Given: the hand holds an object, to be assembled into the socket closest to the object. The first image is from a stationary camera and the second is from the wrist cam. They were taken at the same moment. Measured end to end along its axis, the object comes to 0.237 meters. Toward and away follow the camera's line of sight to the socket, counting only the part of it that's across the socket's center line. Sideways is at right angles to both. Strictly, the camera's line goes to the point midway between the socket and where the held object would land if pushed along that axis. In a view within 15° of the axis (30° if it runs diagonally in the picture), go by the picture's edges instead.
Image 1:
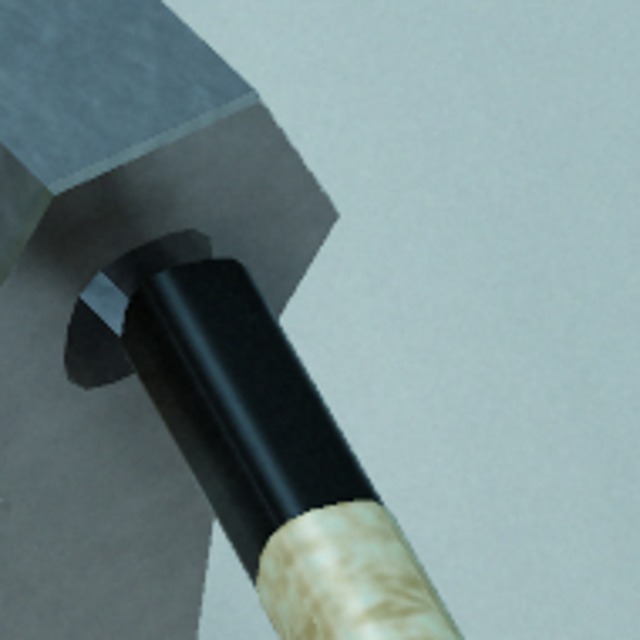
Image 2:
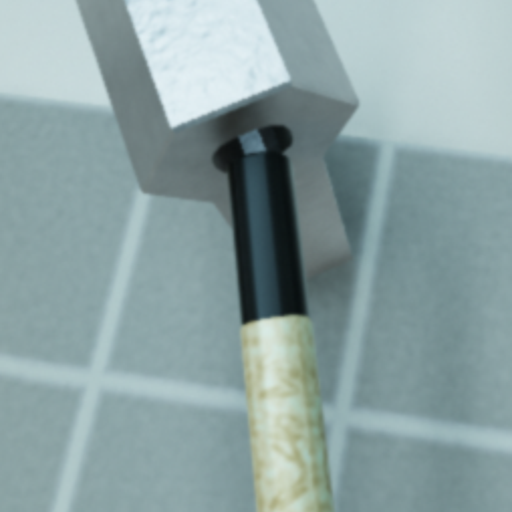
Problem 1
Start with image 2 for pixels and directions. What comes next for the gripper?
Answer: Tilt the object's tail end 14° to the right, pivoting on its leading end. Shift the object 2.8 mm further from the camera. Then slide it straight in.
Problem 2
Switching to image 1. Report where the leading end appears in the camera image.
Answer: [181, 301]
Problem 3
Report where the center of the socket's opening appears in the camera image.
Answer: [139, 309]
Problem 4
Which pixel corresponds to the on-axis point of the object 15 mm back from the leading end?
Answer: [294, 501]
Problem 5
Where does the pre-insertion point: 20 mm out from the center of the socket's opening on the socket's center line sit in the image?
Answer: [373, 539]
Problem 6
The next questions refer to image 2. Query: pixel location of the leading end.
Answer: [259, 160]
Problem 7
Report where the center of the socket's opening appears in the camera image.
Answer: [253, 149]
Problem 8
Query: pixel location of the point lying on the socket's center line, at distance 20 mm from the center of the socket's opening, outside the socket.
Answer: [314, 303]
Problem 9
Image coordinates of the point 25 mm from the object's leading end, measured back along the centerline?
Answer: [282, 382]
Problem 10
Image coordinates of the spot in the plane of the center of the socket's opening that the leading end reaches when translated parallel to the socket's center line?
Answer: [251, 139]
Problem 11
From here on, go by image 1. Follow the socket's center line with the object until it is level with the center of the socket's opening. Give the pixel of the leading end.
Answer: [147, 269]
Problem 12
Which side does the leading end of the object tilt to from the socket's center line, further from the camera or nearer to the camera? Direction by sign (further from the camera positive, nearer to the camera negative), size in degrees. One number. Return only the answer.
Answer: 7
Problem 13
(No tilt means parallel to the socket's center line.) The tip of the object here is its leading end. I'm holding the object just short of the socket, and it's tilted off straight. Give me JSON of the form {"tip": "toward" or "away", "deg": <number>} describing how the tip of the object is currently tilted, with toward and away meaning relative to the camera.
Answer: {"tip": "away", "deg": 7}
